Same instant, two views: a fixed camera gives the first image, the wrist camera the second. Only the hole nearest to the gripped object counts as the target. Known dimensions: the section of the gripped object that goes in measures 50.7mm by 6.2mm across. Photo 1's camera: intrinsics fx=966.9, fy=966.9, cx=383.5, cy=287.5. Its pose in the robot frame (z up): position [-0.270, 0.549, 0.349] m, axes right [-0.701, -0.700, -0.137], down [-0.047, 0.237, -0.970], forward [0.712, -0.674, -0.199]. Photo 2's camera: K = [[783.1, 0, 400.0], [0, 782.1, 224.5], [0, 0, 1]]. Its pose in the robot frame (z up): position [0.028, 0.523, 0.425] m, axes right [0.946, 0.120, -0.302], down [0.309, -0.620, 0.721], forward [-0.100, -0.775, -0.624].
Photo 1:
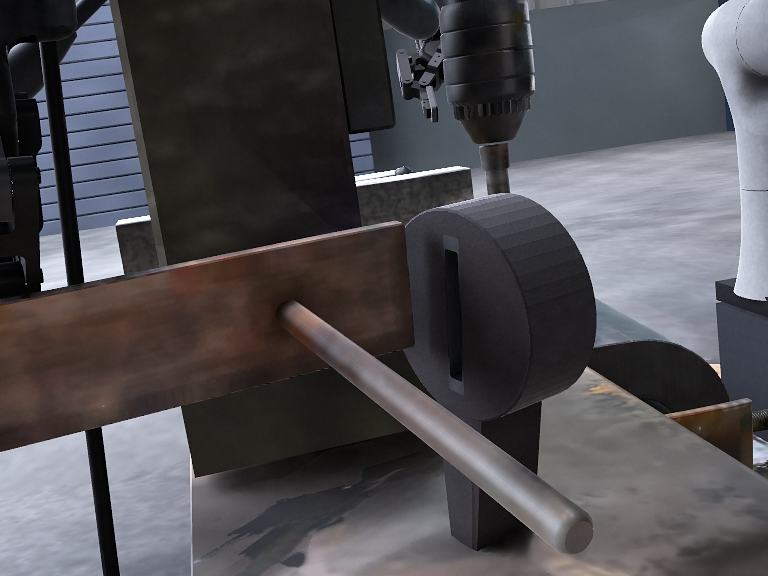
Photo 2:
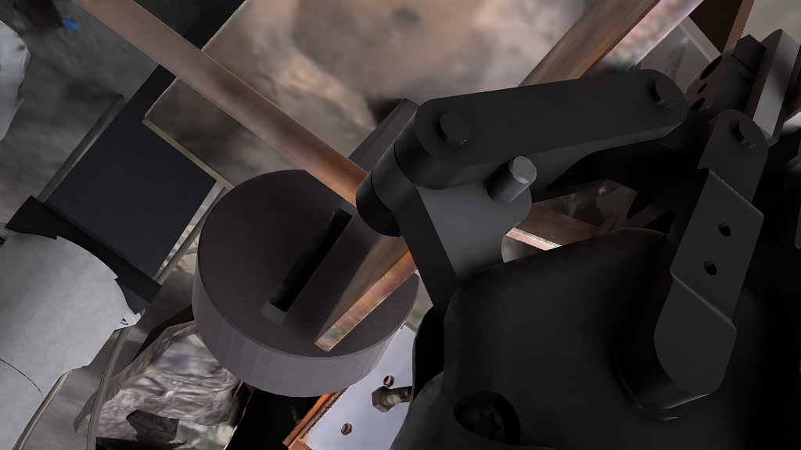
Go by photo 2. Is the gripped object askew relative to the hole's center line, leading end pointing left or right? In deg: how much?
Left, 11 degrees
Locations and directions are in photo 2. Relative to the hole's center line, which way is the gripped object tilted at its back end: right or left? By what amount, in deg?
Right, 11 degrees
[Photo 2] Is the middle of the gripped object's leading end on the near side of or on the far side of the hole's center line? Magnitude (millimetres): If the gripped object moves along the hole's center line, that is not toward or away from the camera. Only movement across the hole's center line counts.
Near side, 13.3 mm
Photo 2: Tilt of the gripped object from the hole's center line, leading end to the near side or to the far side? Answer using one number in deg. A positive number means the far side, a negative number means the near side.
1
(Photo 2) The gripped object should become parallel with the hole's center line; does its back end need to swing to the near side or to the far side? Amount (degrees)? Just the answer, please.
Far side, 1 degree
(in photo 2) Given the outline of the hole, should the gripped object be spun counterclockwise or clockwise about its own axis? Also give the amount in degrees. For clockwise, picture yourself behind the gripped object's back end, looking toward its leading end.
Clockwise, 1 degree
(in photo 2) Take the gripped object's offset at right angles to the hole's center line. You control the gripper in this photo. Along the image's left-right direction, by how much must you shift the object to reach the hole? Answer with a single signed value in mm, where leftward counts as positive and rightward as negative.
+18.2 mm
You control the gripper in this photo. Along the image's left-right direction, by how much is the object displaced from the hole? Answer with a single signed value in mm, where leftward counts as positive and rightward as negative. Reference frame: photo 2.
-18.2 mm
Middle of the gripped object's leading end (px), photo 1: [407, 284]
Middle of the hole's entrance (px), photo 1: [453, 316]
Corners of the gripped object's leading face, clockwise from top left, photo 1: [398, 219], [405, 222], [416, 346], [409, 342]
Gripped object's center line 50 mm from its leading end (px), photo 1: [287, 311]
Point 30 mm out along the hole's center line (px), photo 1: [390, 336]
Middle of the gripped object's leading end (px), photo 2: [351, 295]
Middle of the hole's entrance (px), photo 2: [312, 256]
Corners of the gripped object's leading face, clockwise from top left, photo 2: [374, 242], [387, 251], [326, 354], [311, 344]
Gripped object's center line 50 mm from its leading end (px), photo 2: [414, 228]
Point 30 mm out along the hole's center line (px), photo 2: [329, 210]
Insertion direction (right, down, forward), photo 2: [-0.27, 0.56, 0.78]
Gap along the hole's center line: 5.7 mm
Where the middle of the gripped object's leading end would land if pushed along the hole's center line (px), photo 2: [348, 303]
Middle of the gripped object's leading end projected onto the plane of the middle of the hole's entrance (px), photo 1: [419, 280]
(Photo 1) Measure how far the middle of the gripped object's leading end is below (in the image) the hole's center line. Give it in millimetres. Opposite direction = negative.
-16.9
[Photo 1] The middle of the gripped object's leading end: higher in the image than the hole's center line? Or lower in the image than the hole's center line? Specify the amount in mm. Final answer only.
Higher, 16.9 mm
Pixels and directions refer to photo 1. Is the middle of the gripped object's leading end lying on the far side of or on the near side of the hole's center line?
Far side
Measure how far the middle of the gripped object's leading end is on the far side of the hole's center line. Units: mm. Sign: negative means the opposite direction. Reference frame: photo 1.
14.9
